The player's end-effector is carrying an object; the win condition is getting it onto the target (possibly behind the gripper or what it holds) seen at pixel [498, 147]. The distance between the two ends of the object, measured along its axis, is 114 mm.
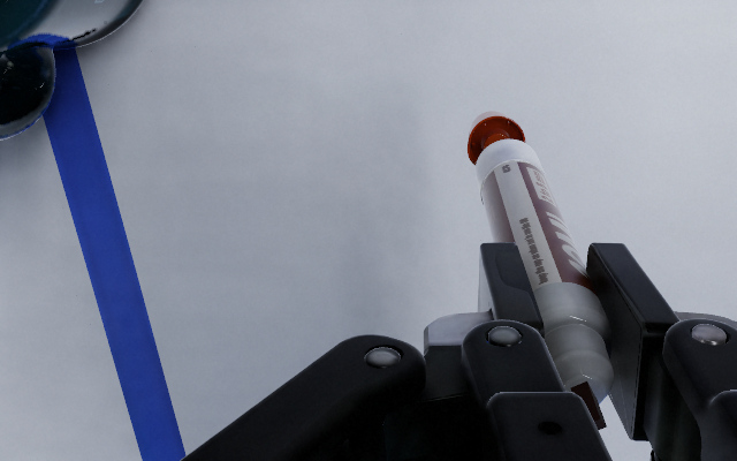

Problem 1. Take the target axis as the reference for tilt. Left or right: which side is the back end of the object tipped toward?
Right
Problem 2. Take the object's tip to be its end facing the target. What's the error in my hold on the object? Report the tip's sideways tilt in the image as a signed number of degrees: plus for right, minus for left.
-2°
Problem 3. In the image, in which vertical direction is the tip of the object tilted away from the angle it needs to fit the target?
Up
